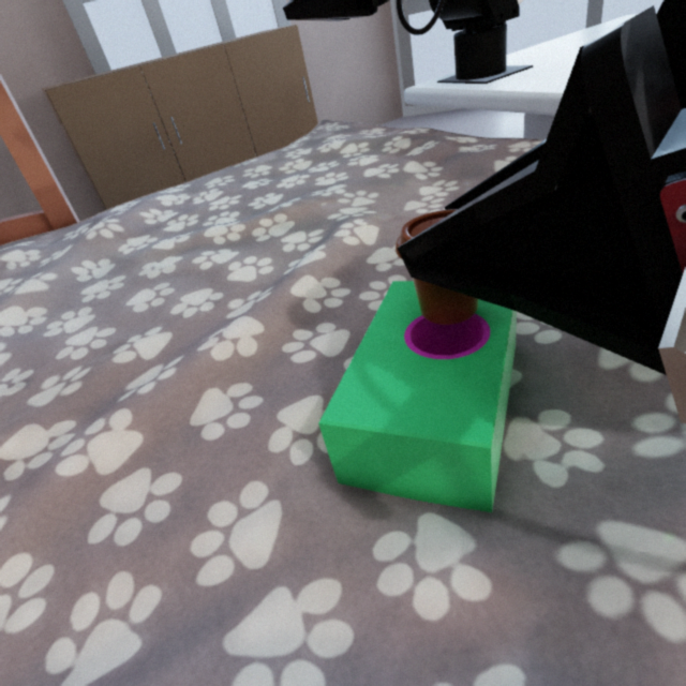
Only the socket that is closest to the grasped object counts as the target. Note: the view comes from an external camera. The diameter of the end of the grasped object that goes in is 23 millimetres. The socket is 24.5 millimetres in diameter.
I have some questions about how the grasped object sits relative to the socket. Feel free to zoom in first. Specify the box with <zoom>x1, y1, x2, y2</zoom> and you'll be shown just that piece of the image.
<zoom>390, 260, 520, 390</zoom>
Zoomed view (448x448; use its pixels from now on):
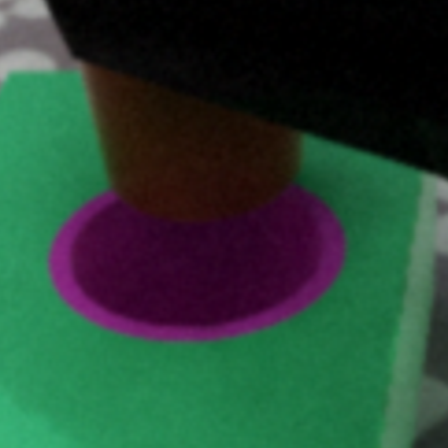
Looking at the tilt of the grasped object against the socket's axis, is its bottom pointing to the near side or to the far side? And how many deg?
near side, 2°
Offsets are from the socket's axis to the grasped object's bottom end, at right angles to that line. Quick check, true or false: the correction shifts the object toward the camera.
True
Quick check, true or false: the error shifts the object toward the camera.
False
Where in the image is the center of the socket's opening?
(193, 248)
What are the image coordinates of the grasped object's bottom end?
(204, 174)
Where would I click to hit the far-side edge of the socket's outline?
(189, 179)
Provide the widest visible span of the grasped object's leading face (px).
199 px
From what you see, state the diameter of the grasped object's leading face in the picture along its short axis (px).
103 px
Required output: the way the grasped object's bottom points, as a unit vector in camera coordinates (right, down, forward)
[0.21, 0.80, 0.56]
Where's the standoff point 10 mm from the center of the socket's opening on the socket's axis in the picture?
(187, 164)
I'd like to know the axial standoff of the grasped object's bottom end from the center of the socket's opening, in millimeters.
2.1 mm
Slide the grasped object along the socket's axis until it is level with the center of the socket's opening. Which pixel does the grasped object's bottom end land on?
(205, 191)
